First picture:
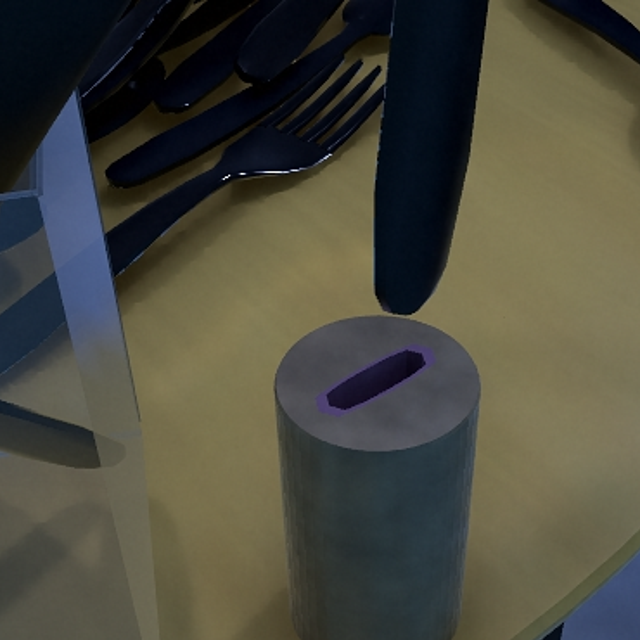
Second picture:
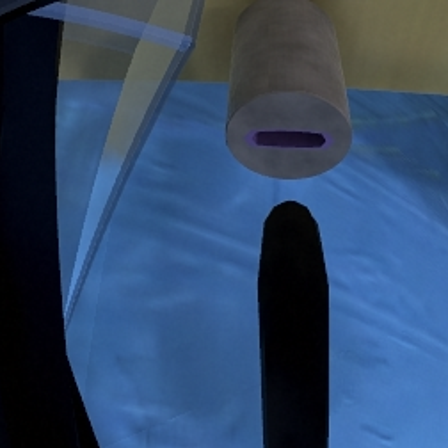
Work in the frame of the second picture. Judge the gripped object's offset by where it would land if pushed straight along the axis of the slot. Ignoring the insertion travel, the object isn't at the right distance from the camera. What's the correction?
Bring it closer to the camera.
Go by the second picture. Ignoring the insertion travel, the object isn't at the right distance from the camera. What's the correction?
Bring it closer to the camera.
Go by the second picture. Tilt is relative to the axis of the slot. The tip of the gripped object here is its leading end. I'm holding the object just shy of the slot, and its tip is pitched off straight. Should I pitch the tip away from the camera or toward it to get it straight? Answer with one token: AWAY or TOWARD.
AWAY
